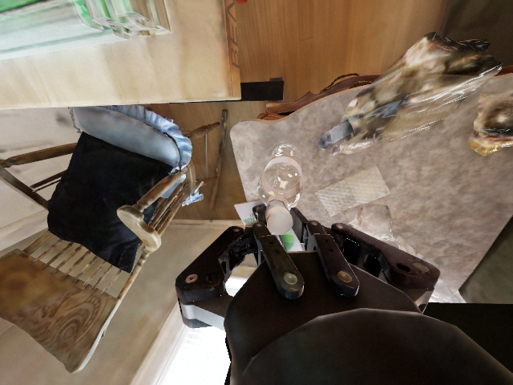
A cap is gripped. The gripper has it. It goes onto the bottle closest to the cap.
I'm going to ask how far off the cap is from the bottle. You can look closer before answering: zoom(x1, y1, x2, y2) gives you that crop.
zoom(240, 170, 340, 270)
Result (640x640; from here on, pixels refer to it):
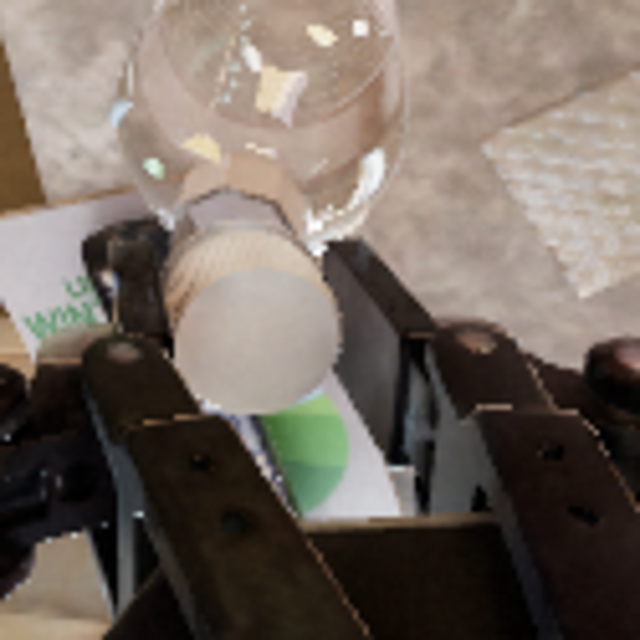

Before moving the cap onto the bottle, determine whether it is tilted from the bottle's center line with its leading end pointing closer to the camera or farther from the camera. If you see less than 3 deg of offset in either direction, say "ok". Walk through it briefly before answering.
Leading end at (239, 298)
10 mm back along its center line: (250, 326)
If it were straight, that would be at (233, 337)
The difference has a component of 11.2 px closer to the camera
At about 4.53 px/mm, that's 11.2 / 4.53 = 2.5 mm
Its tail end leans asin(2.5 / 10) = 14° that way, so its leading end points farther from the camera
So: farther

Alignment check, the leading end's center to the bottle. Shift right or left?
left

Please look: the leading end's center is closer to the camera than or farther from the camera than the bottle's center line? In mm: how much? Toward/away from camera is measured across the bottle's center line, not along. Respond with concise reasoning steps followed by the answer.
Leading end at (239, 298), bottle at (233, 242)
Gap along the axis ≈ 8.2 mm
Pushed straight on, it lands at (244, 270)
Its miss has a component of 25.3 px farther from the camera
Scale that way ≈ 4.38 px/mm
Offset = 25.3 / 4.38 = 5.8 mm
So: 5.8 mm farther

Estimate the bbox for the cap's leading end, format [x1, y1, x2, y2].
[153, 218, 325, 375]

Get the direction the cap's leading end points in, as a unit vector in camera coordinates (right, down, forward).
[-0.04, -0.30, 0.95]

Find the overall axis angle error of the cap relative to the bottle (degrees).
20
